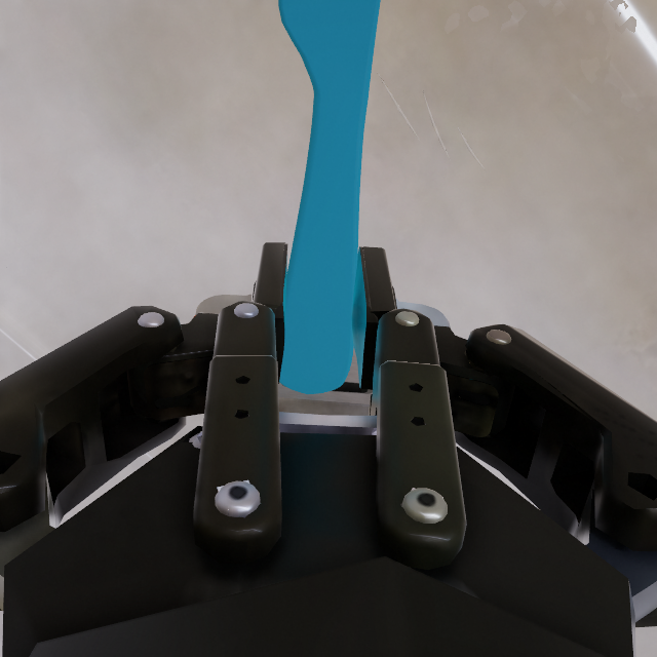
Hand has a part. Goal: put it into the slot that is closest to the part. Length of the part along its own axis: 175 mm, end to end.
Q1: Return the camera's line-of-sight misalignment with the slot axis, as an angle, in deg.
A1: 66

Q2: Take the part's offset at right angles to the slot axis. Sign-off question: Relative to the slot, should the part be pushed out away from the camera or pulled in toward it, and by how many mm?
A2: Out away from the camera, 8.8 mm

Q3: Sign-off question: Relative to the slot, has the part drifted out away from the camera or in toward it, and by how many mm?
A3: In toward the camera, 8.8 mm

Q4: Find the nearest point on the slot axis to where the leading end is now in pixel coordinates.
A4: (327, 380)

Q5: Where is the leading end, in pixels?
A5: (308, 390)

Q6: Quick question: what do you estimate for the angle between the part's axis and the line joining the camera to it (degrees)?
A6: 51

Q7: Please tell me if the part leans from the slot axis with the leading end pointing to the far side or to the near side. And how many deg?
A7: 14° to the far side

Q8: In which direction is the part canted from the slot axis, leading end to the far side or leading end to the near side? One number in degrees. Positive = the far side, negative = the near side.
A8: 14

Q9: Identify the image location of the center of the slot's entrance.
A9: (326, 385)

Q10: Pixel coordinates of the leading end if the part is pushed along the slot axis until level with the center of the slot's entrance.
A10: (308, 394)

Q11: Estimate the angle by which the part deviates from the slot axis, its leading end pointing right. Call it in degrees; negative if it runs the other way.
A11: -1

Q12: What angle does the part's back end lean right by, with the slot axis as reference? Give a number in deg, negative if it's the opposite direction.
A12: 1

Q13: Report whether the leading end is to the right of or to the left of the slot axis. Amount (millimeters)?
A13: 5.6 mm left

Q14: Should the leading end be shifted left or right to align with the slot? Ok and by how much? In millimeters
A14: 5.6 mm right

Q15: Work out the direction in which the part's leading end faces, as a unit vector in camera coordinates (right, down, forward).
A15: [-0.10, 0.83, 0.55]
